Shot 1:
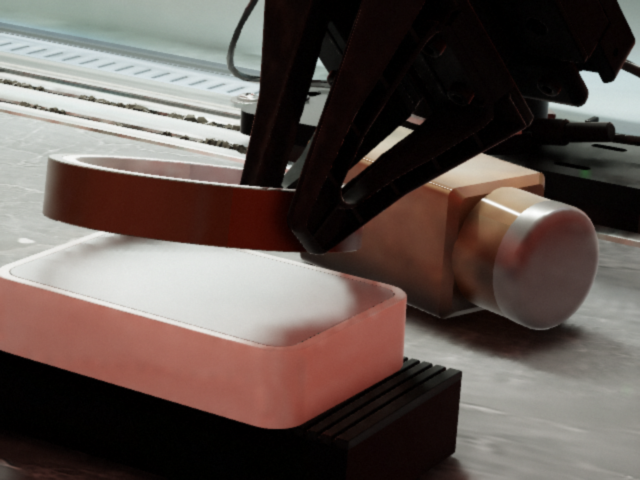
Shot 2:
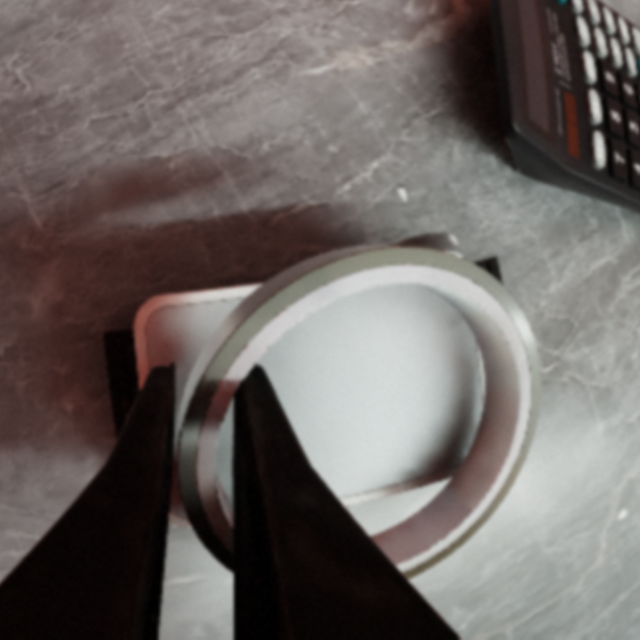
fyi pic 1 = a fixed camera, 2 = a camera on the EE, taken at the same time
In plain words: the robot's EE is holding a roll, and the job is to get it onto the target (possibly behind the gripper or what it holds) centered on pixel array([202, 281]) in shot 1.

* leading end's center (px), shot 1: (202, 229)
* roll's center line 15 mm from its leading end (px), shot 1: (208, 177)
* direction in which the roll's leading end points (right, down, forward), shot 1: [-0.11, 0.99, 0.09]
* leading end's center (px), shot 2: (361, 423)
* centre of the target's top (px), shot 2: (327, 396)
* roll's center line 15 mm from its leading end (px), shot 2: (383, 446)
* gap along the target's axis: 12.5 mm
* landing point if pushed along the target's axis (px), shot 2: (348, 415)
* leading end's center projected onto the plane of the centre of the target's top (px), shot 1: (200, 271)

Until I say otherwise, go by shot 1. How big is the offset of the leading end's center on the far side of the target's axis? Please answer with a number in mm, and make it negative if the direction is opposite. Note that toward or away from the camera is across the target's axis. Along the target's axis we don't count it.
8.4

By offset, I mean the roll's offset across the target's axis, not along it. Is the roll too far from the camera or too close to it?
Too far from the camera, by 8.4 mm.

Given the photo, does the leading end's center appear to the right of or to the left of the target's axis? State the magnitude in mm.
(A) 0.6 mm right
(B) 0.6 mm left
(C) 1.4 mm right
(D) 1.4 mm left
B

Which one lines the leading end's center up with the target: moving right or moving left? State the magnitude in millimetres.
right, 0.6 mm

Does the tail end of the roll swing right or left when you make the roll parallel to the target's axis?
left

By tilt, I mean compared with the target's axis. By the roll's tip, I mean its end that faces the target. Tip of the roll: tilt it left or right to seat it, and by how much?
Right by 3°

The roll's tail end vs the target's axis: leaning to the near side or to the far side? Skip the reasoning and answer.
far side

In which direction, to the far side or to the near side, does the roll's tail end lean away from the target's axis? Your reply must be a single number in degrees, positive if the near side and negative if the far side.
-12

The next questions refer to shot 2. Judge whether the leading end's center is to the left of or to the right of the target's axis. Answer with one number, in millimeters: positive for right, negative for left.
5.9

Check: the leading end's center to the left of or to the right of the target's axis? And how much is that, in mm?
right, 5.9 mm
